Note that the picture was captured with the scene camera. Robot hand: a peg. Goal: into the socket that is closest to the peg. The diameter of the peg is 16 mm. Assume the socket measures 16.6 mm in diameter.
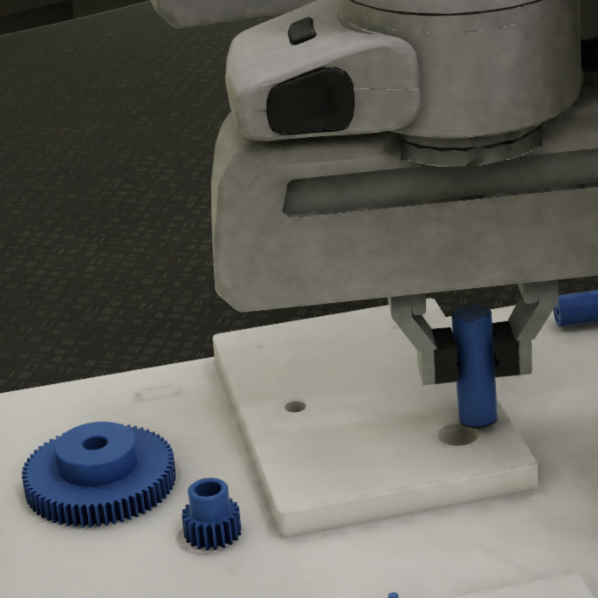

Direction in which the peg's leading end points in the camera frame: [0.09, 0.91, 0.40]
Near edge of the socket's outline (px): [458, 445]
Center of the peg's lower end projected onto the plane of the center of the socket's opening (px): [478, 423]
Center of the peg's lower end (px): [478, 419]
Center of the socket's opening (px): [458, 434]
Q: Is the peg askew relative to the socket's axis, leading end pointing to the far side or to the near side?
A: Near side
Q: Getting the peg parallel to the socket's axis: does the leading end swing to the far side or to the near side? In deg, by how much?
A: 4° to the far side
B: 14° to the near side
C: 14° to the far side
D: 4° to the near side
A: A
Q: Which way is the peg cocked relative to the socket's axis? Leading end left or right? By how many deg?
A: Right, 2°
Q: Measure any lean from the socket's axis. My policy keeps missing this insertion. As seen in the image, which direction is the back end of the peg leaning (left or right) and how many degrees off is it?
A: Left, 2 degrees
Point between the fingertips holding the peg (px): [474, 375]
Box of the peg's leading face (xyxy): [458, 410, 497, 429]
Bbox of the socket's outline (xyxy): [437, 423, 478, 445]
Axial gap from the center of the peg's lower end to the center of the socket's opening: 1.5 mm
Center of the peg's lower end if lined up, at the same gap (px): [457, 431]
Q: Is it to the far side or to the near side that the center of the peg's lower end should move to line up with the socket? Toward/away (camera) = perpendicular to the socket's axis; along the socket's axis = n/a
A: Near side
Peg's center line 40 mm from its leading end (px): [472, 331]
